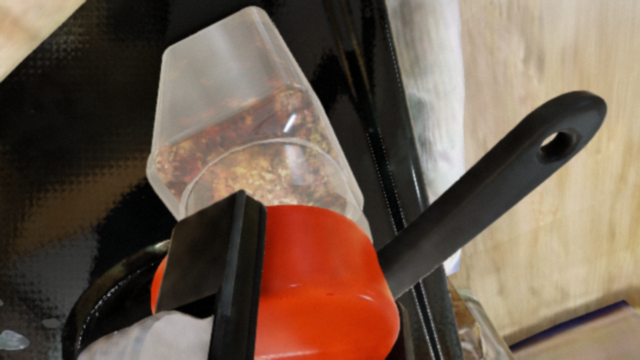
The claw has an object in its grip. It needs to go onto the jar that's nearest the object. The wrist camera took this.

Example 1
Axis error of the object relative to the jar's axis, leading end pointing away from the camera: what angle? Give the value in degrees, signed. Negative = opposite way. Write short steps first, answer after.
Leading end at [268, 284]
20 mm back along its center line: [283, 355]
If it were straight, that would be at [282, 349]
The difference has a component of 6.7 px farther from the camera
At about 2.72 px/mm, that's 6.7 / 2.72 = 2.5 mm
Its back end leans asin(2.5 / 20) = 7° that way, so its leading end points closer to the camera
So: -7
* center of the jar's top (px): [283, 263]
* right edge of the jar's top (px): [373, 241]
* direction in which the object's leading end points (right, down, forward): [-0.25, -0.64, 0.73]
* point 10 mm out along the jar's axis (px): [290, 291]
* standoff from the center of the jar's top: 5.9 mm
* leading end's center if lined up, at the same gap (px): [287, 279]
